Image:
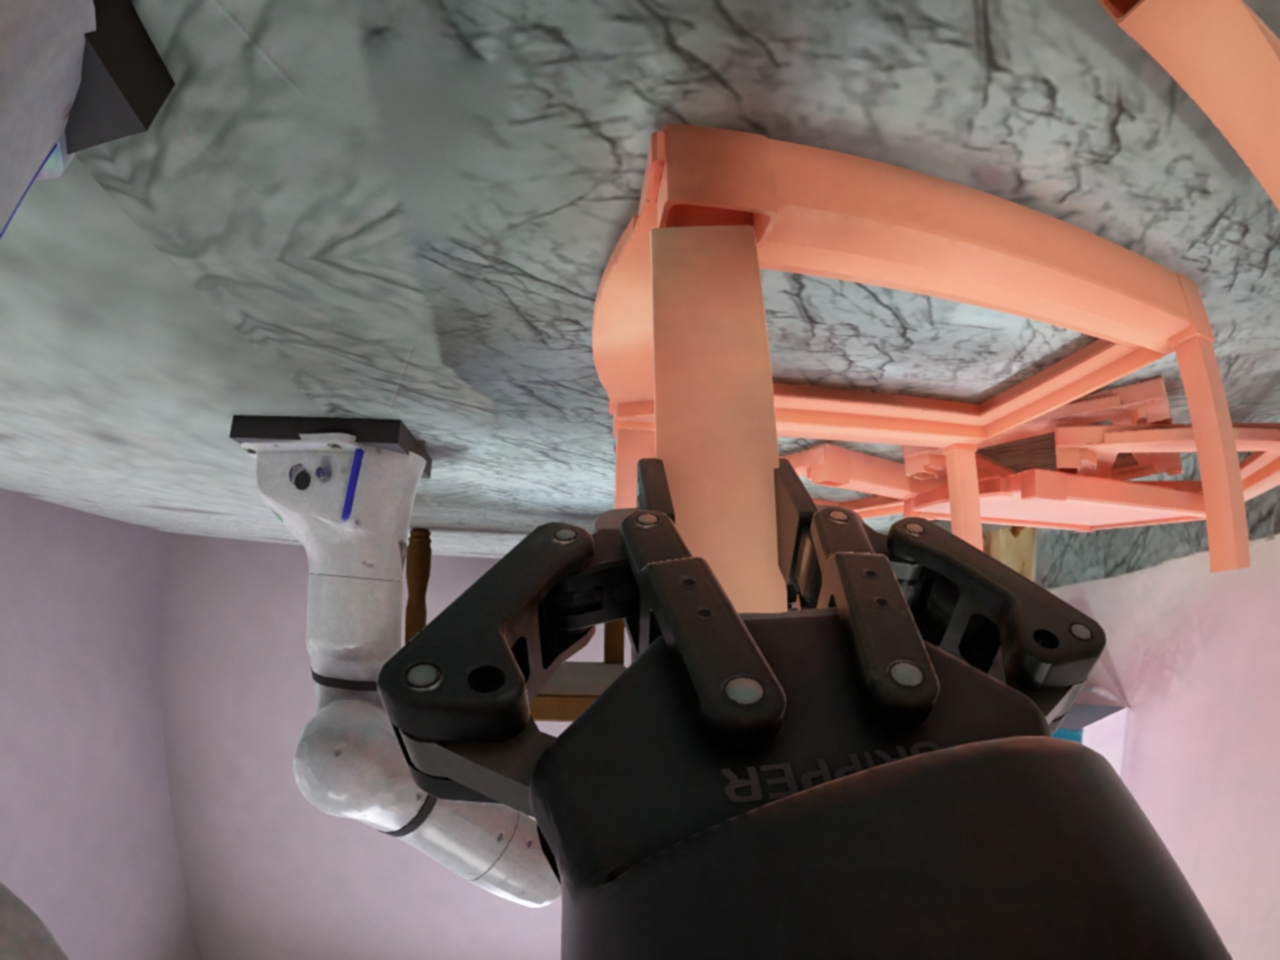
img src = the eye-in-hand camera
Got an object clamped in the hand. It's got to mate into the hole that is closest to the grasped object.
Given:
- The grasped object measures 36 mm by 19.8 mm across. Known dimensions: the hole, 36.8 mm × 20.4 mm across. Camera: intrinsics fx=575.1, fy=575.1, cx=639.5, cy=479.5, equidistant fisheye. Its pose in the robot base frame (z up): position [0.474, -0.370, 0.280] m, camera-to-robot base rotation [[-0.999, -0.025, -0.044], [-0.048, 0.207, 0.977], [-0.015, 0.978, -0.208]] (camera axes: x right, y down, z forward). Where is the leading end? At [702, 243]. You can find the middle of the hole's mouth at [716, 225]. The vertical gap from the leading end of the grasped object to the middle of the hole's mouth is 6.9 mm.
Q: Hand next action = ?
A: Twist the object 11° clockwise, as seen from its rear end. Move the object 5.6 mm right and 1.5 mm closer to the camera. Then push it straight in.
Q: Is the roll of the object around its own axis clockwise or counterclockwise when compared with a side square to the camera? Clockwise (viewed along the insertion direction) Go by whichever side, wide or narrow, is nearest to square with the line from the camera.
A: Clockwise
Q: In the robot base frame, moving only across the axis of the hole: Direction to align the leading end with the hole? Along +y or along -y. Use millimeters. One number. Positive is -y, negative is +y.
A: 2.5
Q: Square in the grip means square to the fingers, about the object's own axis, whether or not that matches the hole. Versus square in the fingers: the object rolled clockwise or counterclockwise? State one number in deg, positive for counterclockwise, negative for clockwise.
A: 8
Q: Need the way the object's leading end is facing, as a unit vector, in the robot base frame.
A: [0.03, 0.03, -1.00]
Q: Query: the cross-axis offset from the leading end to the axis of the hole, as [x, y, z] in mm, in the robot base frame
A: [-5.2, -2.5, 0.0]
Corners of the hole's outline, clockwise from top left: [670, 202], [774, 214], [758, 246], [662, 236]
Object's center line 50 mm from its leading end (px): [711, 368]
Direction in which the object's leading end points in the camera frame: [-0.01, -0.97, 0.23]
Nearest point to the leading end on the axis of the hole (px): [717, 240]
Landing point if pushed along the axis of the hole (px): [701, 227]
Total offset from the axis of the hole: 5.8 mm
